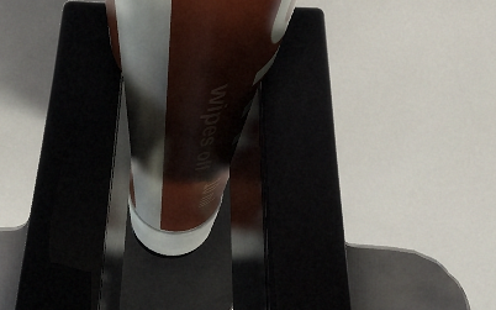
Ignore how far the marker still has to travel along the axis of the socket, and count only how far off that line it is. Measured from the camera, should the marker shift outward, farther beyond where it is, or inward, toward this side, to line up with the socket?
Outward
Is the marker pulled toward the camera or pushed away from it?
pulled
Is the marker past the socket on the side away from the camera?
No
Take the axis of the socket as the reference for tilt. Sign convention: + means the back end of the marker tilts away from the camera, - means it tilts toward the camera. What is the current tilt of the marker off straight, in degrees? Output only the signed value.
-6.2
